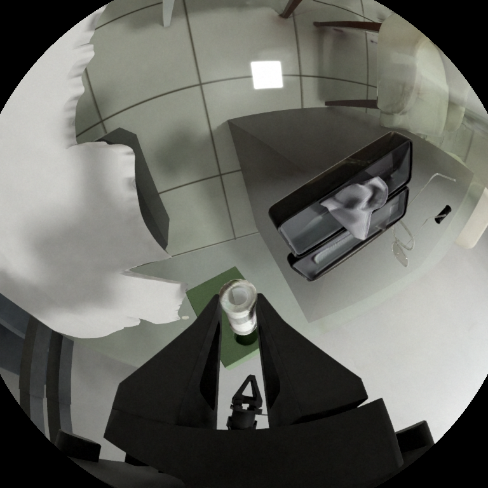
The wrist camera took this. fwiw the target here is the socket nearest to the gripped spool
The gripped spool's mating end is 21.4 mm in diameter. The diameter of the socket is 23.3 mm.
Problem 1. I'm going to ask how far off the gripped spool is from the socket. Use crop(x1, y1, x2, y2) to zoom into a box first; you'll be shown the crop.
crop(200, 270, 300, 370)
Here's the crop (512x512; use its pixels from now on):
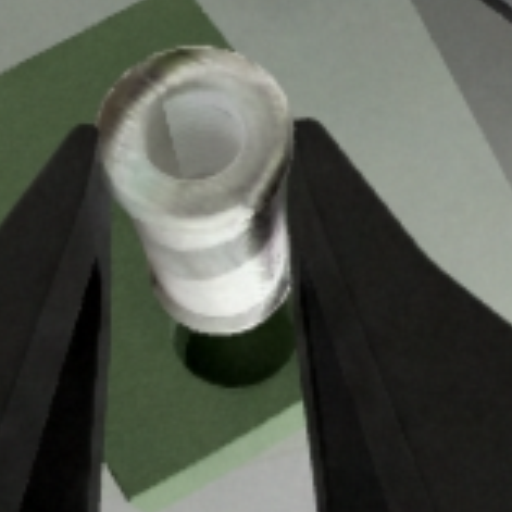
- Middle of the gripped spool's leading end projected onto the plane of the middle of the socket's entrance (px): (237, 327)
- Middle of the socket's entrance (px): (235, 326)
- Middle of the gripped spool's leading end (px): (221, 266)
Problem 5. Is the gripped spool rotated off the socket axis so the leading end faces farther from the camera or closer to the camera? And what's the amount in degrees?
Farther, 4°
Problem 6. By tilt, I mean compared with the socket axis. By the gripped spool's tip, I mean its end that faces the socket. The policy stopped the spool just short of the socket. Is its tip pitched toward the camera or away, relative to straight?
Its tip is pitched away from the camera.
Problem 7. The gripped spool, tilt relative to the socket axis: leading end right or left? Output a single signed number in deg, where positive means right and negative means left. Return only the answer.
0
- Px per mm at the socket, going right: 5.6
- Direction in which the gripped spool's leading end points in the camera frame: [0.07, 0.64, 0.76]
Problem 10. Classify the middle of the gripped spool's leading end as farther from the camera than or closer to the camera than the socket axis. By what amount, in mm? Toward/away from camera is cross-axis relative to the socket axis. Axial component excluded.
Closer, 0.3 mm
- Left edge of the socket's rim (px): (171, 342)
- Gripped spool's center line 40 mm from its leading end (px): (195, 166)
